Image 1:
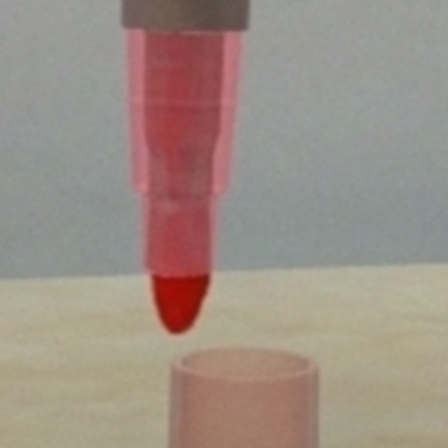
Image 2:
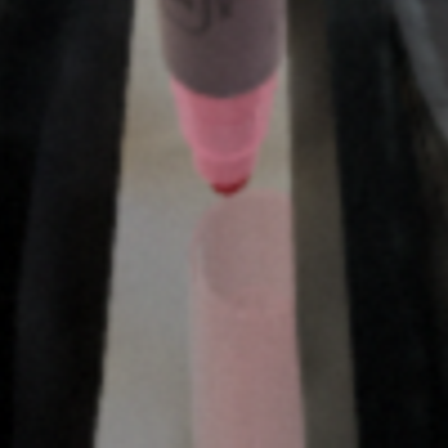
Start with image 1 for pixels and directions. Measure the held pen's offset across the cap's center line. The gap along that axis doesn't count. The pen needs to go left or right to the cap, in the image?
Right

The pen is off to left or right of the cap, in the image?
Left

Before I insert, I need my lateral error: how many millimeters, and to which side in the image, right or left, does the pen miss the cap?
5.9 mm, left

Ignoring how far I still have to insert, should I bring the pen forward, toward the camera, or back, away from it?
I should bring it forward.
